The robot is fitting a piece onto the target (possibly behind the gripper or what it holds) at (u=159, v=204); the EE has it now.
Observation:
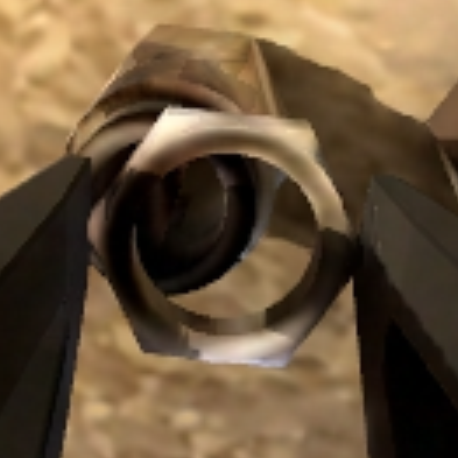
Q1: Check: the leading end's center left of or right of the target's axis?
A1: Right
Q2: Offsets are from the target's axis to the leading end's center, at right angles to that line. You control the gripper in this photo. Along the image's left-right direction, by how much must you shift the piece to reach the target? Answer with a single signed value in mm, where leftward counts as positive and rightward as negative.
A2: +7.5 mm
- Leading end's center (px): (225,230)
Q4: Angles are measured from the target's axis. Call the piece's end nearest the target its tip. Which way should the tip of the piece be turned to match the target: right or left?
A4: Right
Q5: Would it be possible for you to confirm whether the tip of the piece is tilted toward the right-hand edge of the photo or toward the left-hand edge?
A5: It is tilted toward the left-hand edge.
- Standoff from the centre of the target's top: 2.8 mm
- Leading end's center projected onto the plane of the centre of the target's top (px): (226,220)
